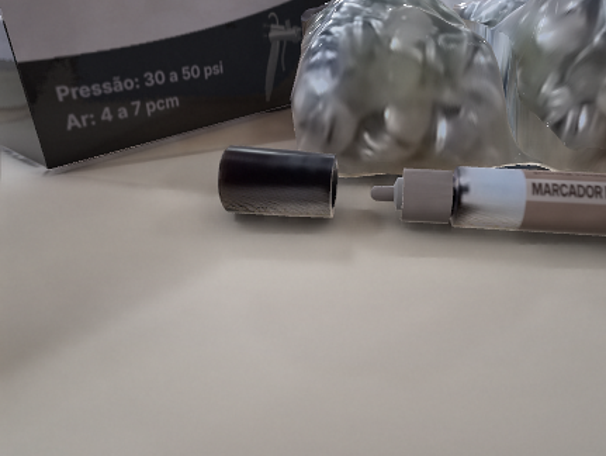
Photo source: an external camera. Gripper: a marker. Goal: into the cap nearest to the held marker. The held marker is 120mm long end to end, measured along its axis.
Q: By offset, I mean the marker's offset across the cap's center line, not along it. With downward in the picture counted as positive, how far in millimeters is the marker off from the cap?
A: +1.0 mm
